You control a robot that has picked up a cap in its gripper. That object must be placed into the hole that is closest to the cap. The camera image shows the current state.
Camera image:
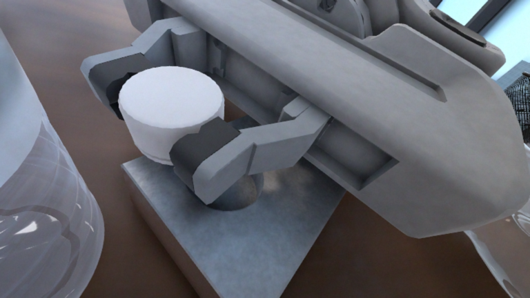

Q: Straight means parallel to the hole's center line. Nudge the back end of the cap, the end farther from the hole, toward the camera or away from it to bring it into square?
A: Away from it
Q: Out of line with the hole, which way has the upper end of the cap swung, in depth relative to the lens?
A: Toward the lens
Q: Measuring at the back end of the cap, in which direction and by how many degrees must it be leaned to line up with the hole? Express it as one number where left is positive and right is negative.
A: -6°
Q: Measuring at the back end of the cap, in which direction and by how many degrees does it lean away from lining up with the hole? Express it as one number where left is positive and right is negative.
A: +6°
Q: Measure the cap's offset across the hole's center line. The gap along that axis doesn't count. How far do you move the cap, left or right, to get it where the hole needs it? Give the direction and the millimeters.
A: 19.6 mm right
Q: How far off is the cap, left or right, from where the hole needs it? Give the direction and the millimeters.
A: 19.6 mm left
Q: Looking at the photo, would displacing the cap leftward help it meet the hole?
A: No
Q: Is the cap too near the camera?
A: No
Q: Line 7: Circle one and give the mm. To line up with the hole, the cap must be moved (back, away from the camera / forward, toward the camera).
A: Forward, toward the camera, 10.3 mm
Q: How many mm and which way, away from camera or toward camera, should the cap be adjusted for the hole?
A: 10.3 mm toward the camera.
